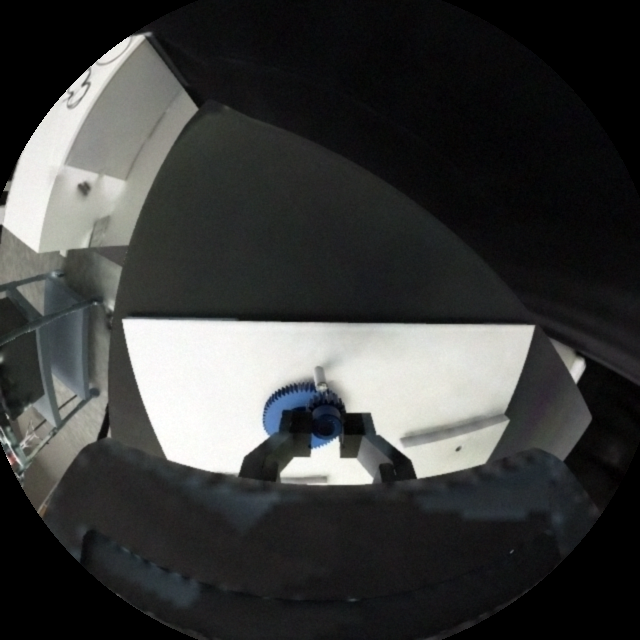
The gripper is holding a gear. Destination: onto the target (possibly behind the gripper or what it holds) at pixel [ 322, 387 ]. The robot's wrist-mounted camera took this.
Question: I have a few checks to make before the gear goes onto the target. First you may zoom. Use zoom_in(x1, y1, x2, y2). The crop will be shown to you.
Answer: zoom_in(270, 370, 370, 470)
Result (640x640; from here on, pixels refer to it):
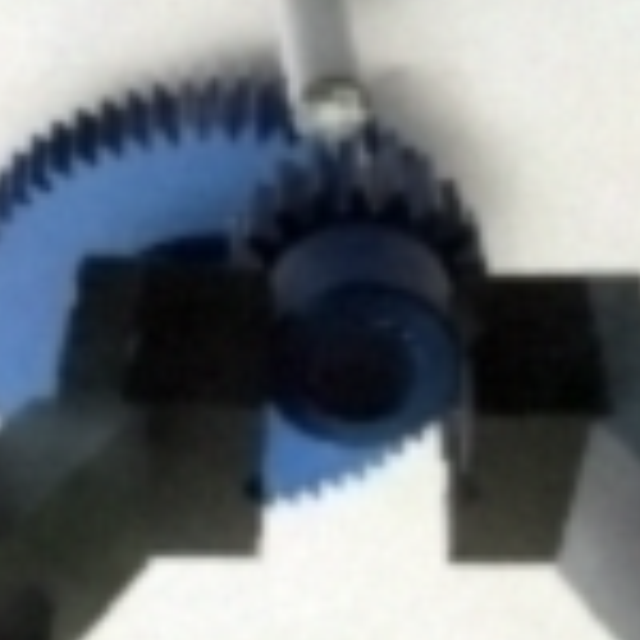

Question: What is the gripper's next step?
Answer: Swing the gear's back end 3.2° right and 11.8° to the far side, pivoting on its leading end. Shift the gear 0.5 mm right and 2.0 mm to the near side. Then guide it straight on.

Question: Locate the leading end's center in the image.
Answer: (354, 248)

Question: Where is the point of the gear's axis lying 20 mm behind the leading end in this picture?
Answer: (362, 366)

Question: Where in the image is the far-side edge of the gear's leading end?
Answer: (373, 351)

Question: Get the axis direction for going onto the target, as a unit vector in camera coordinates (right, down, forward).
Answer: [-0.10, -0.29, 0.95]

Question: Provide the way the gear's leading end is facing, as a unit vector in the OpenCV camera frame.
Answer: [-0.01, -0.10, 1.00]

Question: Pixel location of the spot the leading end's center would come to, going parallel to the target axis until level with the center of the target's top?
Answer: (331, 130)
